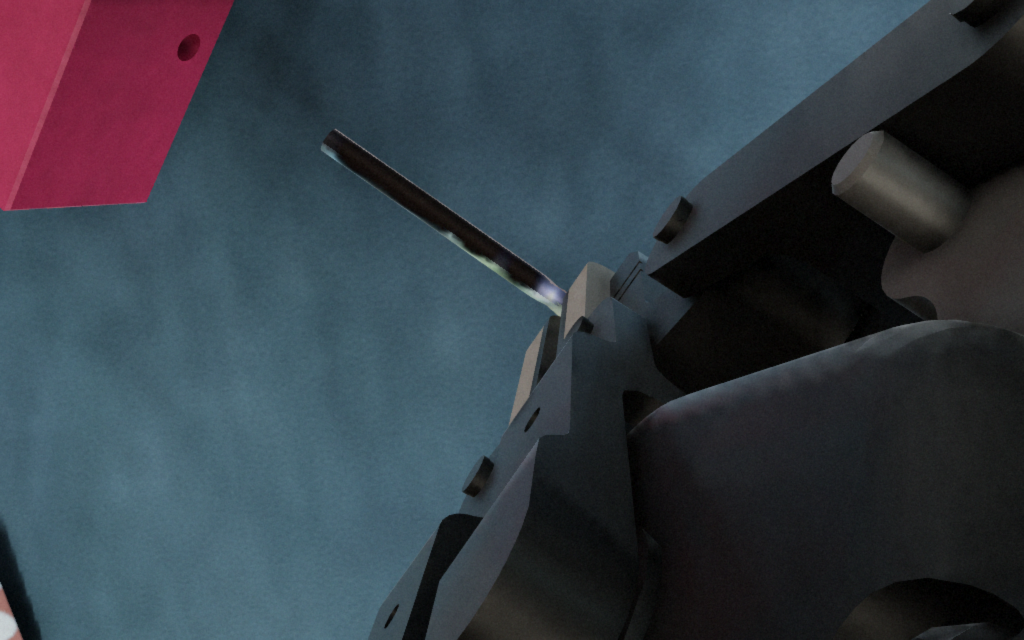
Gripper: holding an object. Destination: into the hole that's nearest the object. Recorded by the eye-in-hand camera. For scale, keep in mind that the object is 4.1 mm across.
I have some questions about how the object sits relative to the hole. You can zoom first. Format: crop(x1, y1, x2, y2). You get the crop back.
crop(80, 10, 450, 380)
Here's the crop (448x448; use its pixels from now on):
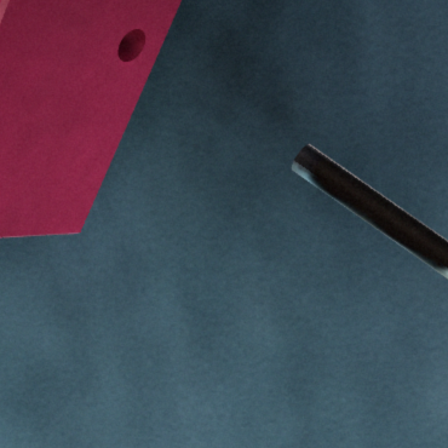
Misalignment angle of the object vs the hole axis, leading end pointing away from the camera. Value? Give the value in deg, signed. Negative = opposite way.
-11
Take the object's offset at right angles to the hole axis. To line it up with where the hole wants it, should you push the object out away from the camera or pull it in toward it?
Pull in
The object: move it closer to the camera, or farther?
Closer
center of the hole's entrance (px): (131,45)
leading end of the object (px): (301,157)
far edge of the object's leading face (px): (304,159)
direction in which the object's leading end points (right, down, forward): [-0.82, -0.57, 0.04]
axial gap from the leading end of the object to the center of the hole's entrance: 27.6 mm
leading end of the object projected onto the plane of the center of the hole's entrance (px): (147,49)
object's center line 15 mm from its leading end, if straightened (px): (389,219)
